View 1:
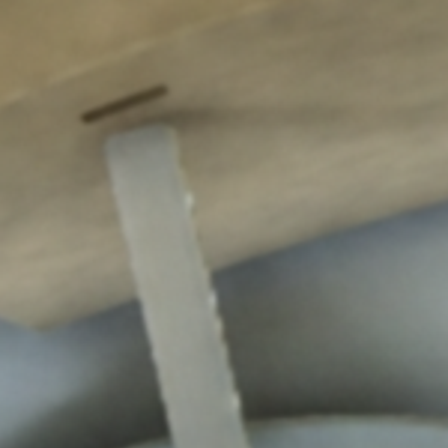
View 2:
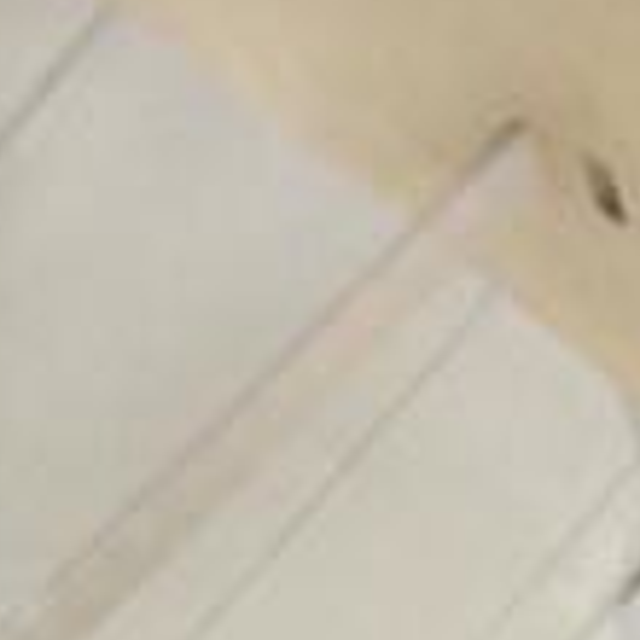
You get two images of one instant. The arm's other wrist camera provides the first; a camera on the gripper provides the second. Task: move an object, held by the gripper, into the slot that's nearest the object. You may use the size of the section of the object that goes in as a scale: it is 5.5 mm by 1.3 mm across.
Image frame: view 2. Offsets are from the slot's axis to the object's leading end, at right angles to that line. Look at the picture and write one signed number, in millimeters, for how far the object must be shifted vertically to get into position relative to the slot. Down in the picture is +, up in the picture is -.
+4.0 mm

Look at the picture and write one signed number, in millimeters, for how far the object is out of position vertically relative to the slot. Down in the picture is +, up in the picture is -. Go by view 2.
-4.0 mm

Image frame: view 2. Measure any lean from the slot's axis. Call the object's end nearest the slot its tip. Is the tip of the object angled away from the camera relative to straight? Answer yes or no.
yes

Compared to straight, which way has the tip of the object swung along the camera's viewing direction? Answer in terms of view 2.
Away from the camera

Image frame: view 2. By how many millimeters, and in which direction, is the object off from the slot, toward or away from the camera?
1.6 mm away from the camera

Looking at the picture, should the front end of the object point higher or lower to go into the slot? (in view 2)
higher

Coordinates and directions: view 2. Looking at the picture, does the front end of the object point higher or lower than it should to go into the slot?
lower
